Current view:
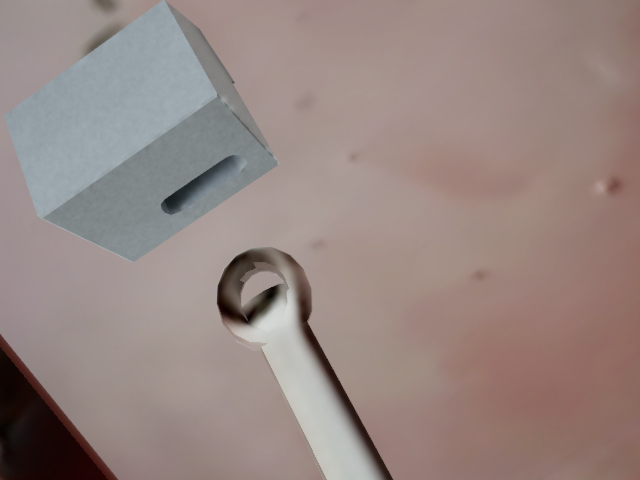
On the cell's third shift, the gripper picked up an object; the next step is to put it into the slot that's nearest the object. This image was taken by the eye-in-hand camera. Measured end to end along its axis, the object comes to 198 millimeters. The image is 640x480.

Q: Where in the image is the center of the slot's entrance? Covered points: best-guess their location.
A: (203, 185)
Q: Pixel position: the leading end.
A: (239, 253)
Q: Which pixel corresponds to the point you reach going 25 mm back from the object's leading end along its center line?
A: (278, 329)
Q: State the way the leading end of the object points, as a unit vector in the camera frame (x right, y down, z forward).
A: [-0.46, -0.78, 0.43]
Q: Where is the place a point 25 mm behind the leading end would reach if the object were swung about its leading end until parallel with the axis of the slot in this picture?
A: (277, 329)
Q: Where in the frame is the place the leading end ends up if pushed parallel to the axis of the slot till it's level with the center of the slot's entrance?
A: (202, 179)
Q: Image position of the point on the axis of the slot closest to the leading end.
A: (240, 258)
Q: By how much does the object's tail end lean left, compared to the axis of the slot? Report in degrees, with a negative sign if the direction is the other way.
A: 0
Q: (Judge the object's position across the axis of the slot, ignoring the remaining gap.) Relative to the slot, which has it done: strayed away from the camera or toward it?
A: toward
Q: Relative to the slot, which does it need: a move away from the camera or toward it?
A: away
